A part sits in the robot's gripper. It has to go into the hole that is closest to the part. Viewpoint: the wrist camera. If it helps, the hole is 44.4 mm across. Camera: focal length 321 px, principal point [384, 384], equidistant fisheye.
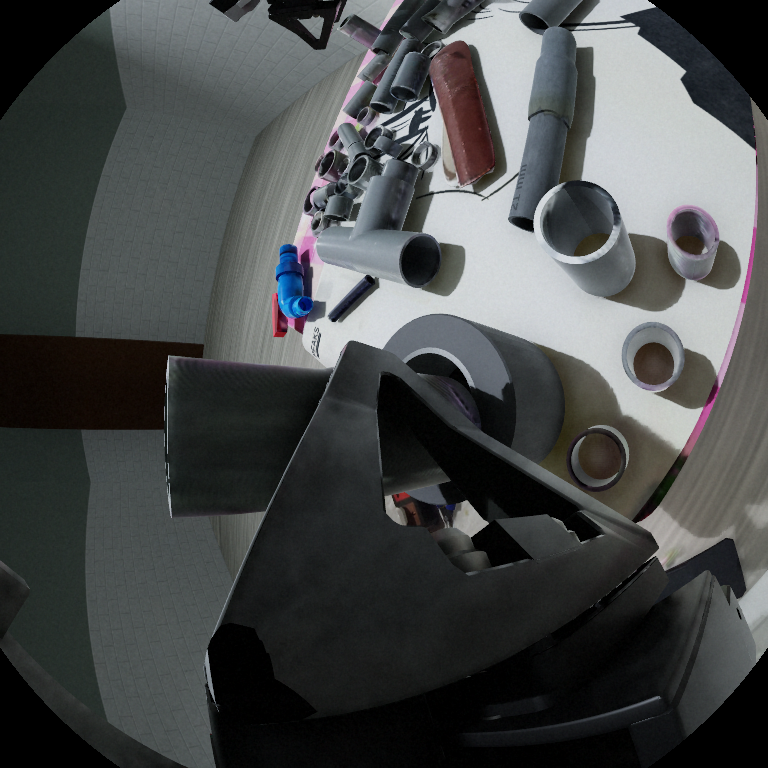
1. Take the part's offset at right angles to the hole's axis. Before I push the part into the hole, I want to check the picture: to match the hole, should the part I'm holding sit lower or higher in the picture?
higher
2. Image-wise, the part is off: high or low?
Low
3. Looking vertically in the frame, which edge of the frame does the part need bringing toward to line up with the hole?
The top edge
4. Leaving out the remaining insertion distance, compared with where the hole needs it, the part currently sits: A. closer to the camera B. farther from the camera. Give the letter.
A
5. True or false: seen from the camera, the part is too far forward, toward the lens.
True
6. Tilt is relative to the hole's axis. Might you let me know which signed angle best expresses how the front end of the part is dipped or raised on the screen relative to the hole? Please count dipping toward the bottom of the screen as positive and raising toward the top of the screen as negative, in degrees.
+2.1°
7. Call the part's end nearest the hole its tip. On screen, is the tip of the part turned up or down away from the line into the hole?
down
